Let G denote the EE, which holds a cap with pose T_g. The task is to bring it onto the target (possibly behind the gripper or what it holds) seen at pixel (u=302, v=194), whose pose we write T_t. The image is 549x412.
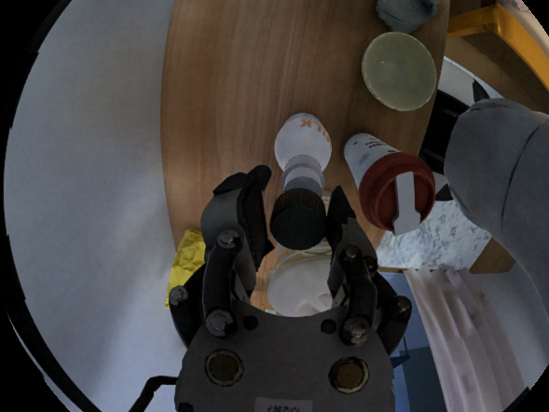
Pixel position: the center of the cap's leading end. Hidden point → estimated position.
(299, 210)
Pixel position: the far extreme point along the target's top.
(302, 211)
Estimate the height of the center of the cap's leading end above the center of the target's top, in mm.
16
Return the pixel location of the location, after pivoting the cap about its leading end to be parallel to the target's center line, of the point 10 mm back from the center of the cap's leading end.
(299, 220)
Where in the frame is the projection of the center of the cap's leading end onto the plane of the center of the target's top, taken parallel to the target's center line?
(299, 198)
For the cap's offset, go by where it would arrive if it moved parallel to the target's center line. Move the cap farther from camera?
No
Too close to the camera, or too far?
Too far.
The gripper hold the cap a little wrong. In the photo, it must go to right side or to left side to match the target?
Right side
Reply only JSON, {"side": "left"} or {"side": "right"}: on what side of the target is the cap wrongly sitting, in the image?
{"side": "left"}
